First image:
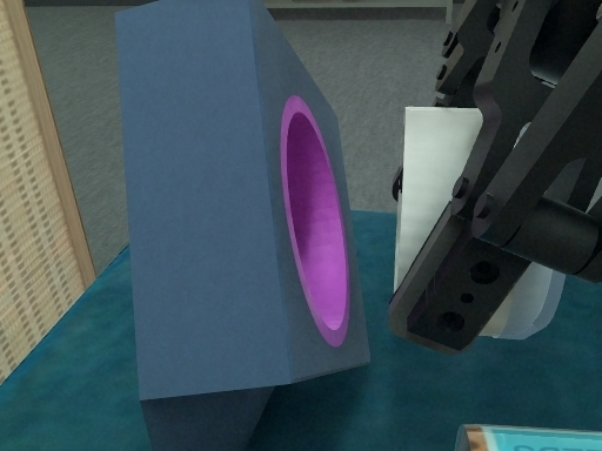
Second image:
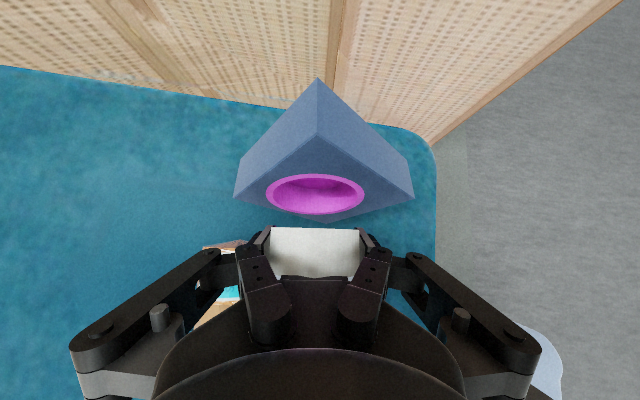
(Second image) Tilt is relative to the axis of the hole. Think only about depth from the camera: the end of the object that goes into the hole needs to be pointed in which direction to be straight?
Away from the camera
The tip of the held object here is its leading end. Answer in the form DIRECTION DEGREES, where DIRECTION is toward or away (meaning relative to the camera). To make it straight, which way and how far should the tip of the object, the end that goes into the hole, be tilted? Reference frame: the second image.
away 14
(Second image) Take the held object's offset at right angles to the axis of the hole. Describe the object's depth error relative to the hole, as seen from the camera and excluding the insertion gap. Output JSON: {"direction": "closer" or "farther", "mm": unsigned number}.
{"direction": "farther", "mm": 4.1}
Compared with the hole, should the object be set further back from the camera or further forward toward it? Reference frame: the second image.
Further forward
